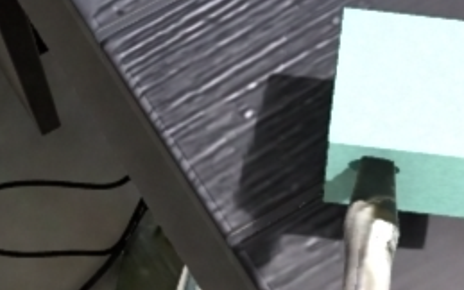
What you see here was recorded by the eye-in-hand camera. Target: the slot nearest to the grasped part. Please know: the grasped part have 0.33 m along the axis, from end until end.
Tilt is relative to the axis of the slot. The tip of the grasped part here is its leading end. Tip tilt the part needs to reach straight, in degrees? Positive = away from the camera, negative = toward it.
-22°
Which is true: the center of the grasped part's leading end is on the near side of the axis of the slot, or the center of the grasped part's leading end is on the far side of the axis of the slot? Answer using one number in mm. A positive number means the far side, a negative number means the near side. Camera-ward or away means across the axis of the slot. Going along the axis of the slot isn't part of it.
-3.6
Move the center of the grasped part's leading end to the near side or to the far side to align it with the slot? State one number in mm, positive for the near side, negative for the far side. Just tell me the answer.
-3.6
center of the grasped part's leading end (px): [377, 159]
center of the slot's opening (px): [373, 167]
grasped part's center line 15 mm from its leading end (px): [374, 200]
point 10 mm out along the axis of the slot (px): [370, 210]
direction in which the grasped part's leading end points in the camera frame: [0.11, -0.61, 0.79]
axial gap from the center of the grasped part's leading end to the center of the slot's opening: 0.9 mm
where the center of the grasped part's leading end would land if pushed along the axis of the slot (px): [378, 155]
